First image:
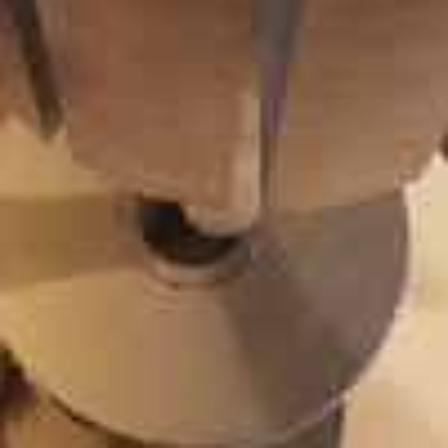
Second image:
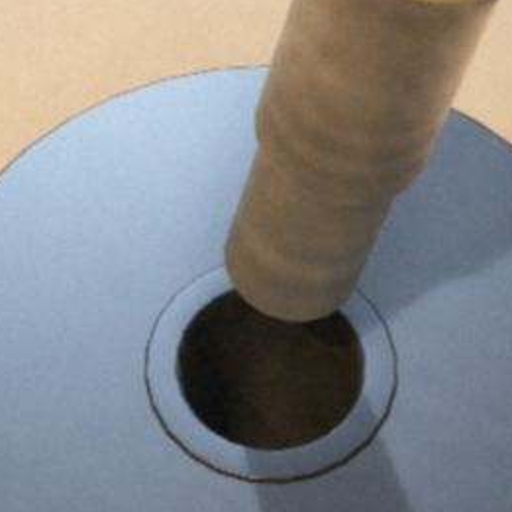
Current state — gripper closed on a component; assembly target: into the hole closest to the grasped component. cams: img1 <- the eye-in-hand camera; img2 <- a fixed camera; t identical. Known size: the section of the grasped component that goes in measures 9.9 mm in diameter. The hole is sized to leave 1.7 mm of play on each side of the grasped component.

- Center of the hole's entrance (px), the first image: (192,212)
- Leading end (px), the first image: (221,195)
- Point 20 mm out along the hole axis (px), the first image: (200,134)
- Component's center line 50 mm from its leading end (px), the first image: (236,39)
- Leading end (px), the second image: (288,267)
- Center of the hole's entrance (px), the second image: (270,365)
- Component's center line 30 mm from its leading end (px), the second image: (376,39)
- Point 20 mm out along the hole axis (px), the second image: (268,229)
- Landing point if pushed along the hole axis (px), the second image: (288,325)
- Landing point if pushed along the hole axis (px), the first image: (216,228)
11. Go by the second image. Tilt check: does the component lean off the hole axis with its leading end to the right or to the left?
Left
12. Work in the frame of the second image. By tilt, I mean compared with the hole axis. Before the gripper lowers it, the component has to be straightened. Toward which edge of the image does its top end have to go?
Left
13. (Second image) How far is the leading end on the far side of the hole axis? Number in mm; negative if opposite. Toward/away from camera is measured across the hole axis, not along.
3
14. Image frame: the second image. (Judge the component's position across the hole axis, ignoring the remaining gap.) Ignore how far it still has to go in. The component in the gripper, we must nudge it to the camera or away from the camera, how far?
To the camera, 3 mm.
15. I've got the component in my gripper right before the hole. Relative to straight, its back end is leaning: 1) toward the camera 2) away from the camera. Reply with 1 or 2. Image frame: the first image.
1
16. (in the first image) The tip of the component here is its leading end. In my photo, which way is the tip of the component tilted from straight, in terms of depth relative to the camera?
Away from the camera
